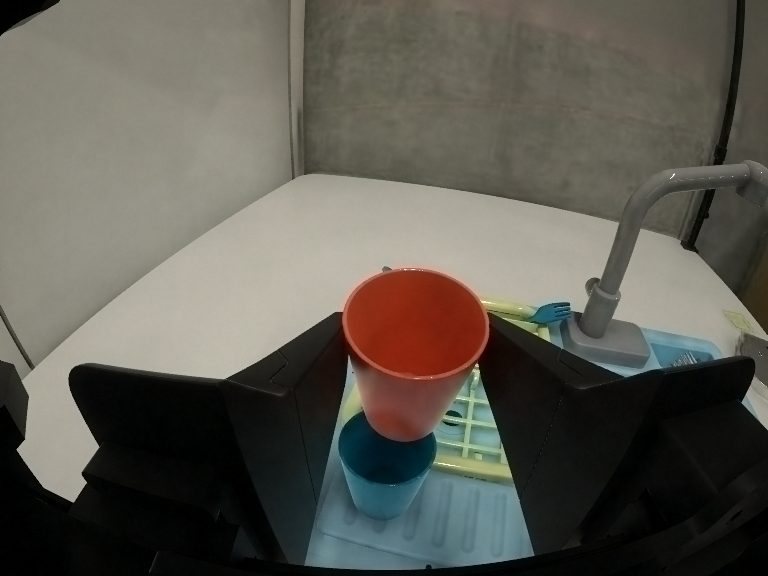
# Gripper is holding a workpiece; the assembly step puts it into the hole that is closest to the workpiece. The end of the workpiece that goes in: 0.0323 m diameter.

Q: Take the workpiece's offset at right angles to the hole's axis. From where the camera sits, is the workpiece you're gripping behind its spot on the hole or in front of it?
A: Behind
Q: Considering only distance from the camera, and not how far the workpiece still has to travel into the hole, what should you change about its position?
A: Move it closer to the camera
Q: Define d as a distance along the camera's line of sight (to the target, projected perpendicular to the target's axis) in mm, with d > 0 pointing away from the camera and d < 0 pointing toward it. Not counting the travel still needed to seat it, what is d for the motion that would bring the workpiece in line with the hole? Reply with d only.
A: -7
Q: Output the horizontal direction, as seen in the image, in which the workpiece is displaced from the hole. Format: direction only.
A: right
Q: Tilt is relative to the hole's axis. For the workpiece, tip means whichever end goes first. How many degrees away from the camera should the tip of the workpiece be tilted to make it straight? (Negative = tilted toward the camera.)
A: -11°
